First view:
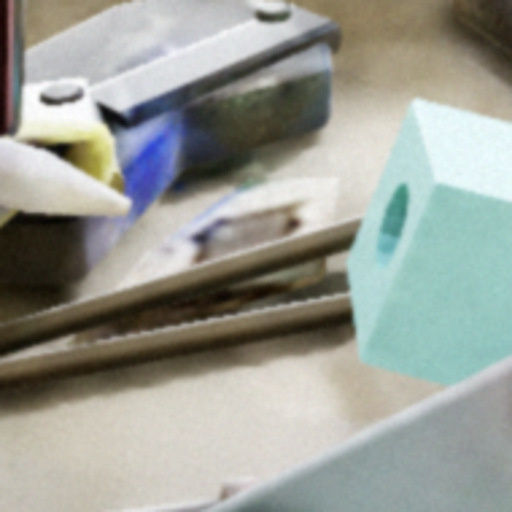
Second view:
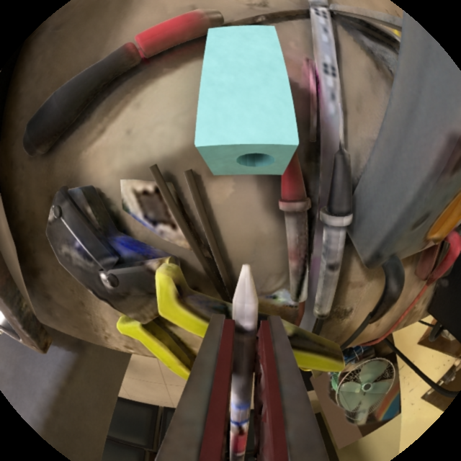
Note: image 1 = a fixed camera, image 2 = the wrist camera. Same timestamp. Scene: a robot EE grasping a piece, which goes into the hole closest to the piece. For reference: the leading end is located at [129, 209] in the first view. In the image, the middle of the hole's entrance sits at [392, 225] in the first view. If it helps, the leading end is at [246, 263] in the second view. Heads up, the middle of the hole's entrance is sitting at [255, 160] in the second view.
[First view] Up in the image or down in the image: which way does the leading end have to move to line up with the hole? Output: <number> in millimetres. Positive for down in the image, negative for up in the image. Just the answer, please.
-5.5
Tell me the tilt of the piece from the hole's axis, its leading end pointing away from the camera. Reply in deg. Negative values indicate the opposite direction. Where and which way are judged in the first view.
0
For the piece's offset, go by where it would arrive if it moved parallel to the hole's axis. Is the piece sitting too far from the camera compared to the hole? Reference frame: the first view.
Yes
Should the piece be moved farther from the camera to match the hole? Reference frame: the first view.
No
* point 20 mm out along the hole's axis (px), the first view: [207, 176]
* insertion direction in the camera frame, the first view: [0.96, 0.26, -0.03]
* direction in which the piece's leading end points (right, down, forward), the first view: [0.96, 0.28, -0.02]
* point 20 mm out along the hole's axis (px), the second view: [256, 240]
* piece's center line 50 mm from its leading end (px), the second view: [241, 397]
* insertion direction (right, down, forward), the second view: [0.01, -1.00, 0.02]
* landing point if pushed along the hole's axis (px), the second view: [246, 169]
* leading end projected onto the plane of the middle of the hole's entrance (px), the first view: [365, 272]
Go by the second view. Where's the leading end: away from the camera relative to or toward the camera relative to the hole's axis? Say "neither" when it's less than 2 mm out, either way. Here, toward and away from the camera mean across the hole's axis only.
away
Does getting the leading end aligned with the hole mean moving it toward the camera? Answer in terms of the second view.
yes
